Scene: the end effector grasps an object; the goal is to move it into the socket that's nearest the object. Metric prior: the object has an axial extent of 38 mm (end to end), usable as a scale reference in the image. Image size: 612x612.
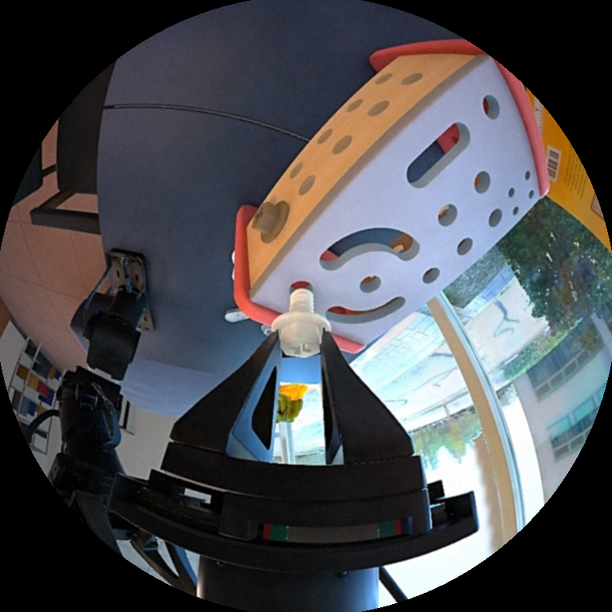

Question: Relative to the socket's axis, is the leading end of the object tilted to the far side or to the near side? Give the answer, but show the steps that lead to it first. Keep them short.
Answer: Leading end at [302, 294]
30 mm back along its center line: [301, 335]
If it were straight, that would be at [308, 333]
The difference has a component of 1.7 px to the far side
At about 1.03 px/mm, that's 1.7 / 1.03 = 1.7 mm
Its back end leans asin(1.7 / 30) = 3° that way, so its leading end points to the near side
So: Near side
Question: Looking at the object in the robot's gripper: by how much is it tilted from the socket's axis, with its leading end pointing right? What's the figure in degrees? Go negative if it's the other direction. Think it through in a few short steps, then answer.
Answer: Leading end at [302, 294]
30 mm back along its center line: [301, 335]
If it were straight, that would be at [308, 333]
The difference has a component of 7.0 px left
At about 1.85 px/mm, that's 7.0 / 1.85 = 3.8 mm
Its back end leans asin(3.8 / 30) = 7° that way, so its leading end points right
So: 7
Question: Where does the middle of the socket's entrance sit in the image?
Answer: [301, 290]
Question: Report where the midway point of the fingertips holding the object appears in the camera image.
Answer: [300, 339]
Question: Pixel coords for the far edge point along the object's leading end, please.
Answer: [303, 300]
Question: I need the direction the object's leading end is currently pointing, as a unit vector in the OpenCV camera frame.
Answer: [0.01, -0.79, 0.61]
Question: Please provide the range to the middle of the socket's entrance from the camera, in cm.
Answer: 13.7 cm
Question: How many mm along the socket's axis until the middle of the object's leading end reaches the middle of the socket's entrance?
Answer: 4.0 mm
